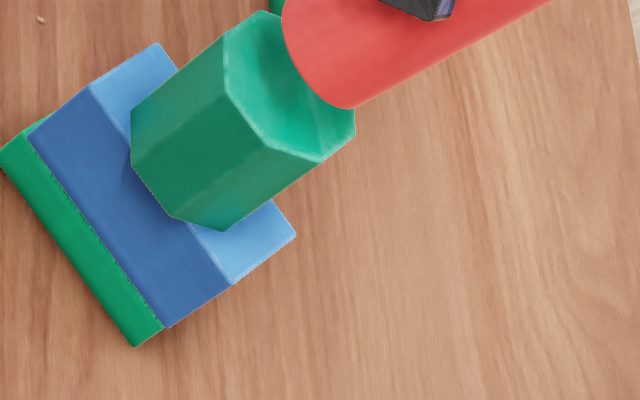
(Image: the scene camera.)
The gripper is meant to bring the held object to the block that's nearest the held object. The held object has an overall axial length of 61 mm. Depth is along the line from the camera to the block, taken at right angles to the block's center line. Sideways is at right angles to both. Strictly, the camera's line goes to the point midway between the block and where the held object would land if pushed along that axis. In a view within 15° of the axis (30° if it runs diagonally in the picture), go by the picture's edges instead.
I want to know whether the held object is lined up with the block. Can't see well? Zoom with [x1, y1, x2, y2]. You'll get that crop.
[170, 0, 440, 270]
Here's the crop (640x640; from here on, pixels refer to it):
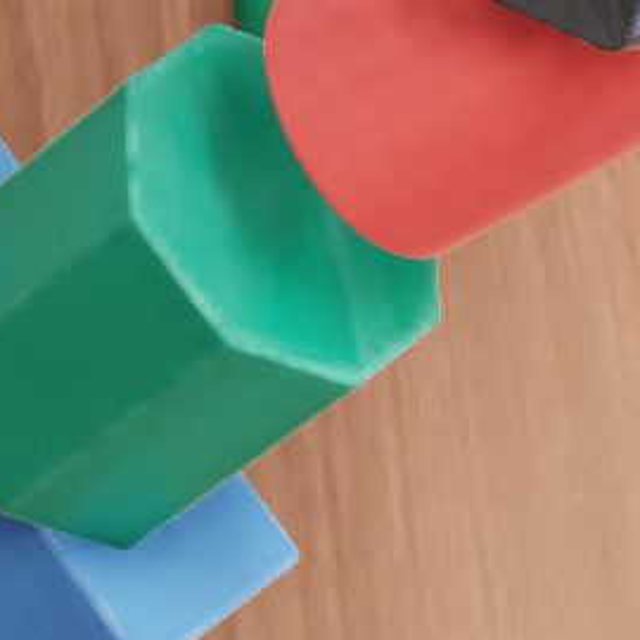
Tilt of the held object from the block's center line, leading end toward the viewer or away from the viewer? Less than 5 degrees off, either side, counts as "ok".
Toward
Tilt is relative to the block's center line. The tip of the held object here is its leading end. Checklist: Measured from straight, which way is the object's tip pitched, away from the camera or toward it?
The tip is pitched 9° toward the camera.
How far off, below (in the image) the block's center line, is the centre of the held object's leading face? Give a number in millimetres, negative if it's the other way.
-2
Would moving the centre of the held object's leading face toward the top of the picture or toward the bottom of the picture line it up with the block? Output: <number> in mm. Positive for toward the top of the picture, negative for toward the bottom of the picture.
-2
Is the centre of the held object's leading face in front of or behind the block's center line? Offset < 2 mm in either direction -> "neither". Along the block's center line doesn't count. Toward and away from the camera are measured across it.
neither
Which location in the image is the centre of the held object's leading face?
(364, 120)
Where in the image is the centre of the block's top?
(288, 199)
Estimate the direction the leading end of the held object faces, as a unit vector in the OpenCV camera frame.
[-0.75, 0.39, 0.54]
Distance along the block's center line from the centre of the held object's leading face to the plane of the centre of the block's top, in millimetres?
14 mm
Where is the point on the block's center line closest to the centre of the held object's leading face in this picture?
(377, 131)
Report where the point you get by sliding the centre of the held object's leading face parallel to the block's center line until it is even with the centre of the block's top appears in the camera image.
(276, 188)
